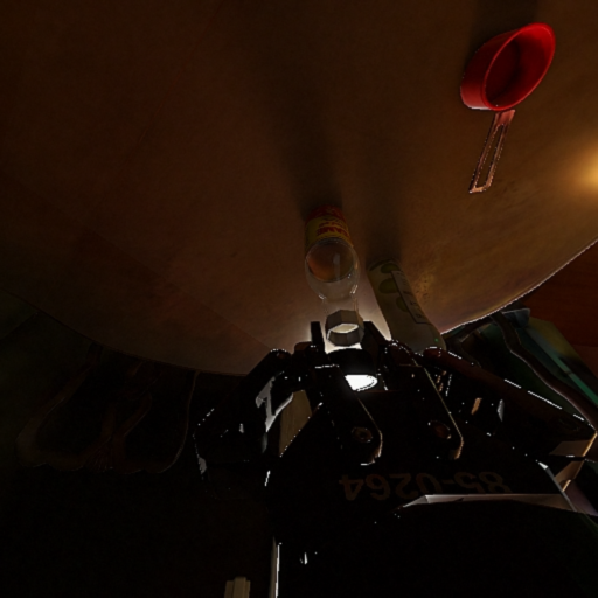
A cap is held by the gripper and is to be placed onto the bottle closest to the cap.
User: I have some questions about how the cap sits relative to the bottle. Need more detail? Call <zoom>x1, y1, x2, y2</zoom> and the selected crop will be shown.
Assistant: <zoom>280, 290, 400, 410</zoom>
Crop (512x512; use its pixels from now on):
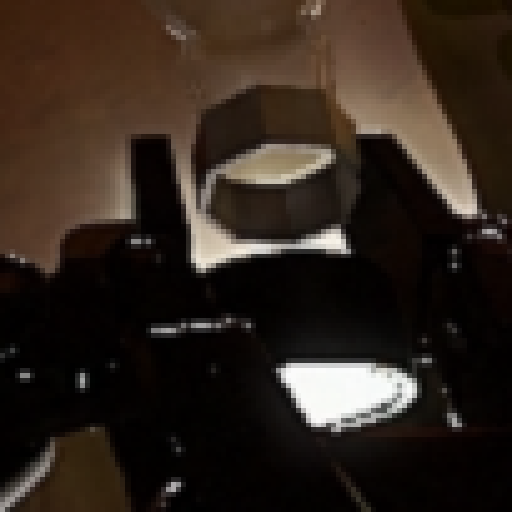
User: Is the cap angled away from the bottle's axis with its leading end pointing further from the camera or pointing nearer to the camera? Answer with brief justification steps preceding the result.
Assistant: If it were straight, the cap would be seen about 59° from end-on
It's seen about 68° from end-on
Its rear end leans 68 - 59 = 9° further from the camera, so its leading end points nearer to the camera
Answer: Nearer
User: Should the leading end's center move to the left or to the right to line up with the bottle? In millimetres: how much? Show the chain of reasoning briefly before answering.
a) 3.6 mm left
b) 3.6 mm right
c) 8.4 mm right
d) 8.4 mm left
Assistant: Leading end at [278, 294], bottle at [283, 198]
Gap along the axis ≈ 18.4 mm
Pushed straight on, it lands at [262, 202]
Its miss has a component of 21.1 px to the left
Scale that way ≈ 5.86 px/mm
Offset = 21.1 / 5.86 = 3.6 mm
Answer: b
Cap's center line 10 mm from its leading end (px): [288, 356]
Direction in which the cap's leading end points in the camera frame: [-0.03, -0.78, 0.63]
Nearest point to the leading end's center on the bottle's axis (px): [300, 290]
